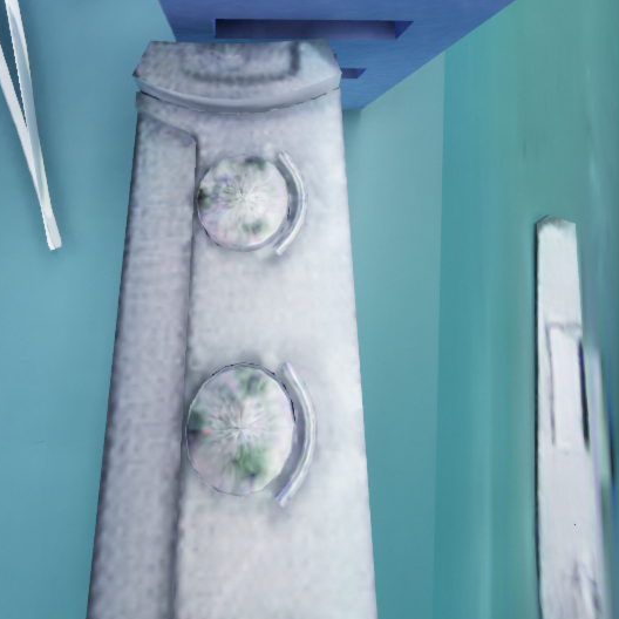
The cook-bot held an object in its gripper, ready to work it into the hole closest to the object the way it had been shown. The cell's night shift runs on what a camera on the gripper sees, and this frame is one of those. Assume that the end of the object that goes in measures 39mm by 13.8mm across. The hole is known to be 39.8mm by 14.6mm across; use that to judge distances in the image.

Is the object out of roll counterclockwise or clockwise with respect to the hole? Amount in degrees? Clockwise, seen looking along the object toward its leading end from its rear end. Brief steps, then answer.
Across its leading end, its midline runs from (143, 56) to (336, 53)
Matched to the hole, that would run from (142, 53) to (335, 55)
So it's rolled about 3° counterclockwise
Answer: Counterclockwise, 3°
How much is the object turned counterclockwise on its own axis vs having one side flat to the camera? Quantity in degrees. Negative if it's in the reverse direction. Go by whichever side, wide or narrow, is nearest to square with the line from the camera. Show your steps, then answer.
Across its leading end, its midline runs from (143, 56) to (336, 53)
Square to the camera, that would run from (142, 53) to (335, 55)
So it's rolled about 4° counterclockwise
Answer: 4
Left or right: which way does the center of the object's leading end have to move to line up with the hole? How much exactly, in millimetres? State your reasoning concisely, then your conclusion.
Leading end at (240, 54), hole at (310, 30)
Gap along the axis ≈ 5.3 mm
Pushed straight in, it lands at (240, 29)
Its miss has a component of 69.9 px left
Scale that way ≈ 4.86 px/mm
Offset = 69.9 / 4.86 = 14.4 mm
Answer: Right, 14.4 mm
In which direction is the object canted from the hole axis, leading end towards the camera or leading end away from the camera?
Away
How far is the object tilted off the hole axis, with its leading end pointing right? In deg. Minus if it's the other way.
0
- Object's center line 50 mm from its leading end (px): (236, 332)
